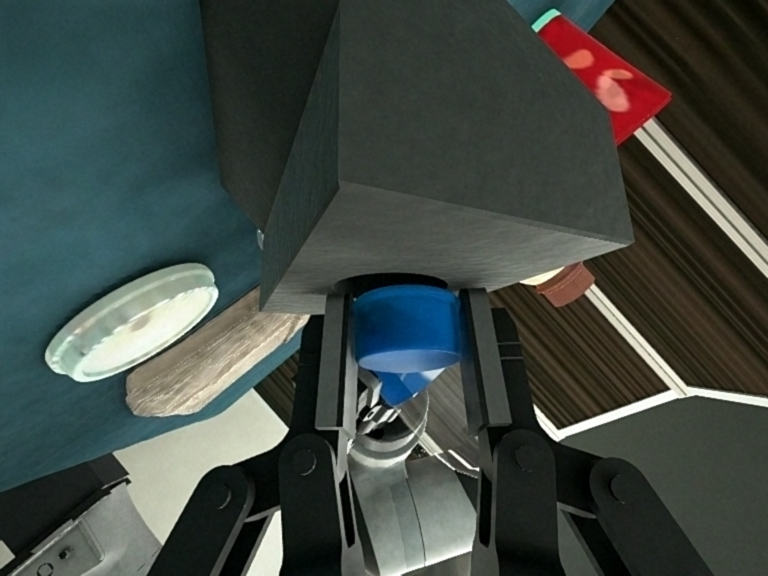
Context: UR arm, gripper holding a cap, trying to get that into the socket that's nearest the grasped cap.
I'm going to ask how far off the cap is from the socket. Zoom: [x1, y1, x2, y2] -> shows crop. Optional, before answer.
[280, 170, 550, 440]
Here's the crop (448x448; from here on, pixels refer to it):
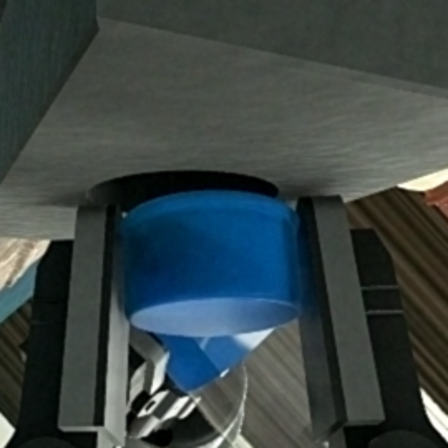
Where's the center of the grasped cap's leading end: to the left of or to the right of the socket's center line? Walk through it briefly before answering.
Leading end at (209, 224), socket at (182, 196)
Gap along the axis ≈ 4.8 mm
Pushed straight in, it lands at (208, 198)
Its miss has a component of 25.6 px to the right
Scale that way ≈ 5.47 px/mm
Offset = 25.6 / 5.47 = 4.7 mm
Final answer: right
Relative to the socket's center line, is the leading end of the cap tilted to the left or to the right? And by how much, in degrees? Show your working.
Leading end at (209, 224)
10 mm back along its center line: (211, 277)
If it were straight, that would be at (211, 279)
The difference has a component of 0.1 px to the left
At about 5.66 px/mm, that's 0.1 / 5.66 = 0.0 mm
Its rear end leans asin(0.0 / 10) = 0° that way
Final answer: 0°
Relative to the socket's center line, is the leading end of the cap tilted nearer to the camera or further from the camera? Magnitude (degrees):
further, 11°
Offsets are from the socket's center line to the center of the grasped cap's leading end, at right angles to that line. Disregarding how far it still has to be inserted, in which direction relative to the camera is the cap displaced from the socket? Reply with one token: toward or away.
away
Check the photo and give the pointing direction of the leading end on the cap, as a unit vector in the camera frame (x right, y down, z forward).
[-0.01, -0.90, 0.43]
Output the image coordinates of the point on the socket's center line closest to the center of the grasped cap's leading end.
(183, 222)
